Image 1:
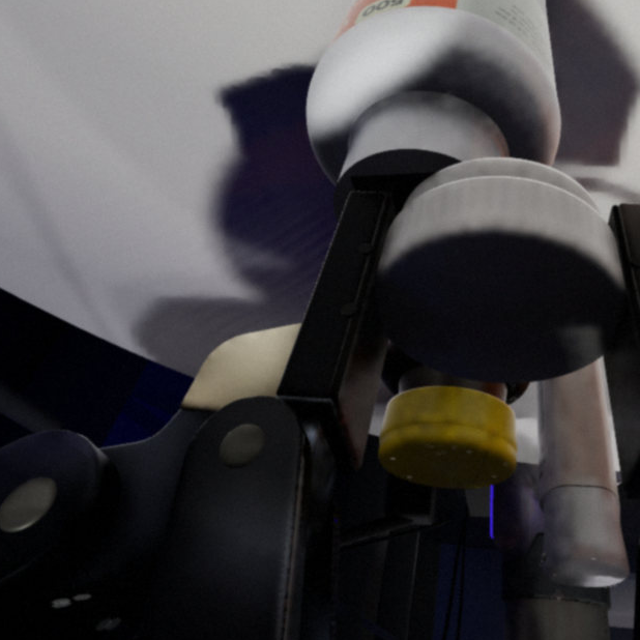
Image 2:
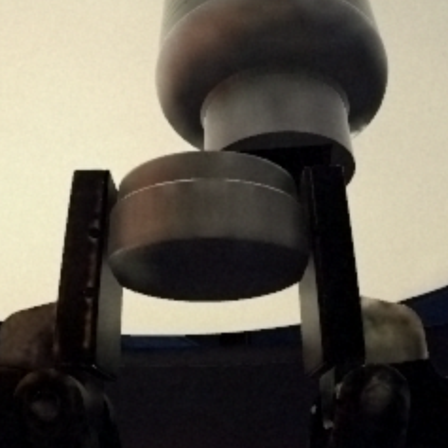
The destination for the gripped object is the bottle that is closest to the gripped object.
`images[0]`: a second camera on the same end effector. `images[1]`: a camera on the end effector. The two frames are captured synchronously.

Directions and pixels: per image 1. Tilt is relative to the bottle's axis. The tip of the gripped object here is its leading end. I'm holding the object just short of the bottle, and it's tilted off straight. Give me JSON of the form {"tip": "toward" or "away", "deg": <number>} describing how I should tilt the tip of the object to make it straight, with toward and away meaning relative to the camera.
{"tip": "toward", "deg": 3}
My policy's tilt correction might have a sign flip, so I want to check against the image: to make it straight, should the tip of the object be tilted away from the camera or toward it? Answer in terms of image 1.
The tip should be tilted toward the camera.
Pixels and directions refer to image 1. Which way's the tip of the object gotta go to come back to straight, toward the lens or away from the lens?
Toward
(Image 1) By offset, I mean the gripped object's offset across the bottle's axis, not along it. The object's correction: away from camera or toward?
Away from the camera.
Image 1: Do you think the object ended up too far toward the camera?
Yes
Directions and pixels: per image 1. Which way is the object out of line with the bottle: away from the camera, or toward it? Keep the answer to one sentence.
It is out of line toward the camera.
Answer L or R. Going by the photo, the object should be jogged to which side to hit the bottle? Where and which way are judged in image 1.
L
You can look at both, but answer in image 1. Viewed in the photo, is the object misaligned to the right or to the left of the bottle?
Right
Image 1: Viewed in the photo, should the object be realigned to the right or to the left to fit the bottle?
Left
